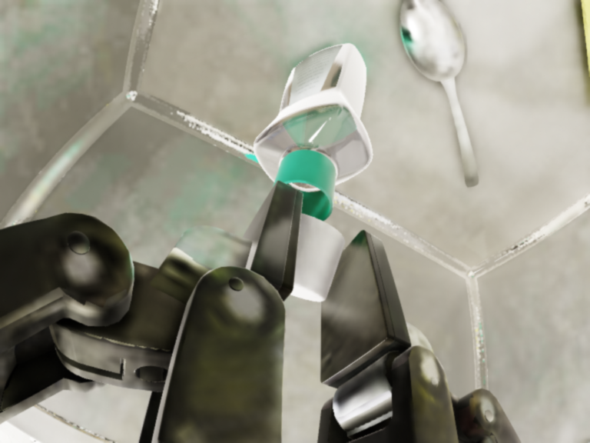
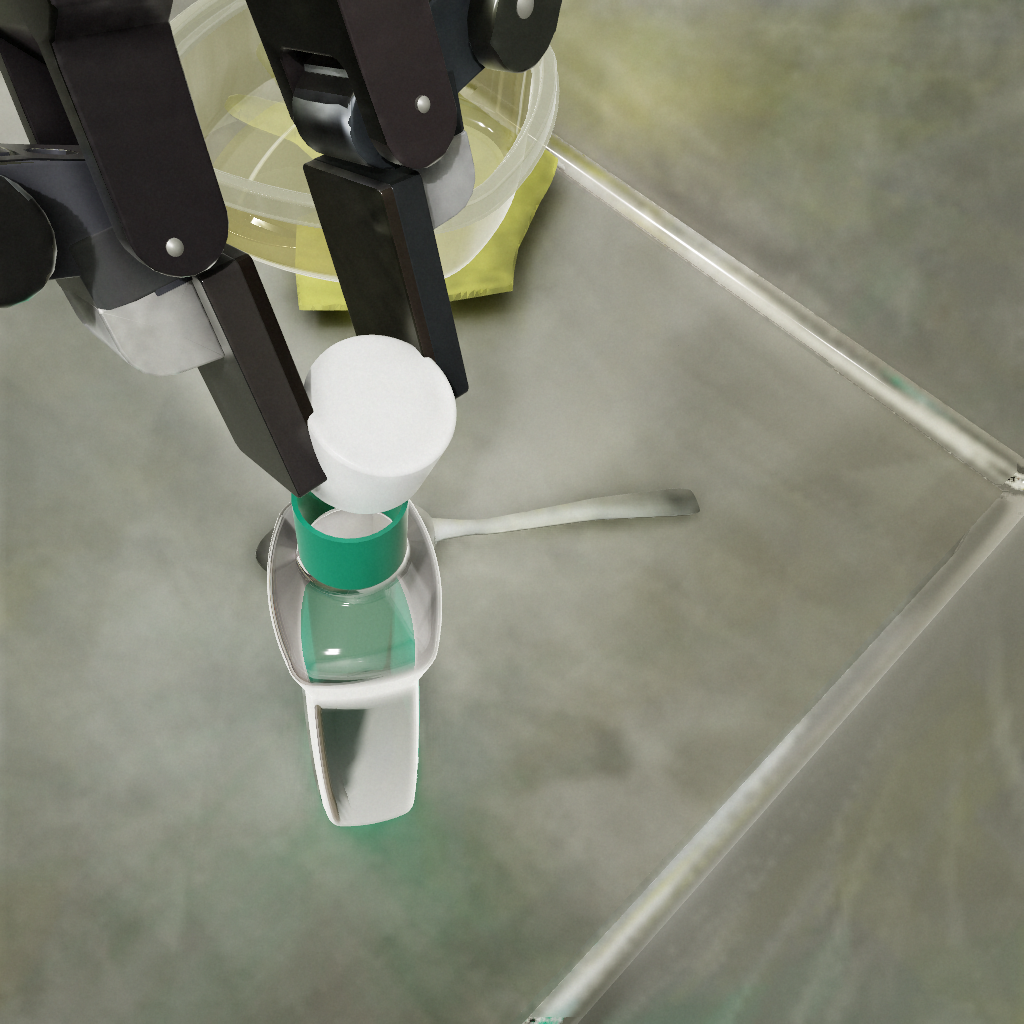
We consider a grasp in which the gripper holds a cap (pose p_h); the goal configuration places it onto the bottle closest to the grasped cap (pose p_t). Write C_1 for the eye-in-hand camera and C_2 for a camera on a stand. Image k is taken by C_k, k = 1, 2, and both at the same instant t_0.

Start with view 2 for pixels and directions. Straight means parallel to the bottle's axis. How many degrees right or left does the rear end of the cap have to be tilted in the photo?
10° left.
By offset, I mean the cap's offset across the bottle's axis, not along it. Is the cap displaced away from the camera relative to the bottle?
Yes
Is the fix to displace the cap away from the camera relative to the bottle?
No
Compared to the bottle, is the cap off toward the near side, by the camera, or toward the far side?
Toward the far side, 3 mm.
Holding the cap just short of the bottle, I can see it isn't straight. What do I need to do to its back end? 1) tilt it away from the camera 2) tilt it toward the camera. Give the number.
1
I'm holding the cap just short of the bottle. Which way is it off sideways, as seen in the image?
Right.
